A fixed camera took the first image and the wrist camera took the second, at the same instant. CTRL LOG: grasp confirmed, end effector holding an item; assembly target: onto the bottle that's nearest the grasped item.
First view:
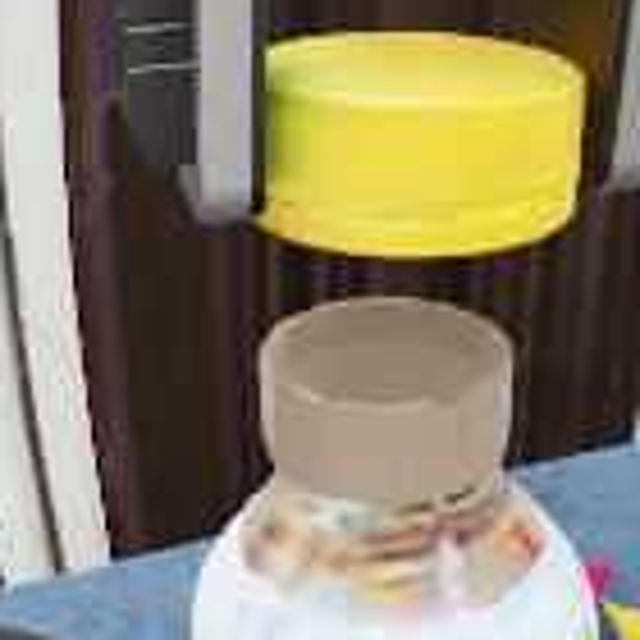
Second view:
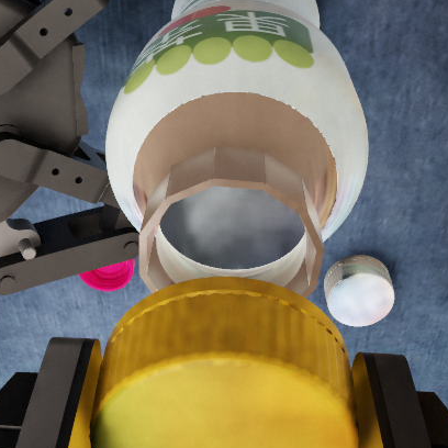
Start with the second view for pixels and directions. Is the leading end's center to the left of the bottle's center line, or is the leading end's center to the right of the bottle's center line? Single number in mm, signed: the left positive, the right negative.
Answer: 0

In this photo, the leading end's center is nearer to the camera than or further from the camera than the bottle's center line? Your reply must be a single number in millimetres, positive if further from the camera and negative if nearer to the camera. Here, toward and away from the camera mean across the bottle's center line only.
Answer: 6

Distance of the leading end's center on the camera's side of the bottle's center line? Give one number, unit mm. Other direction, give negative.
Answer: -6

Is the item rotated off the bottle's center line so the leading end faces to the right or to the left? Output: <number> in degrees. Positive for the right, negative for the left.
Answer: 0

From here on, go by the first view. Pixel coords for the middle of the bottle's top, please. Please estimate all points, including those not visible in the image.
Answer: (387, 348)

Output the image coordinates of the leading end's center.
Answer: (407, 198)

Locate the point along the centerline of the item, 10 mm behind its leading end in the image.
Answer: (411, 116)

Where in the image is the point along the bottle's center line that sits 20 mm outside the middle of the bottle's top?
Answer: (390, 203)

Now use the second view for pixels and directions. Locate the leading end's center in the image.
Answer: (226, 375)

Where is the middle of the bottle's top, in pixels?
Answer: (230, 261)

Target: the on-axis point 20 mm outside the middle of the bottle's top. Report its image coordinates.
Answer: (228, 333)

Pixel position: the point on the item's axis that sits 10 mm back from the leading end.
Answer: (224, 422)

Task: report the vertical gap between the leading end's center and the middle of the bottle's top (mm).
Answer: 23 mm

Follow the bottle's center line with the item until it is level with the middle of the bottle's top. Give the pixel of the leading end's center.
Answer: (228, 289)

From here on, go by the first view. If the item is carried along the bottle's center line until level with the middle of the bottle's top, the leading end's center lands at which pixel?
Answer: (403, 369)
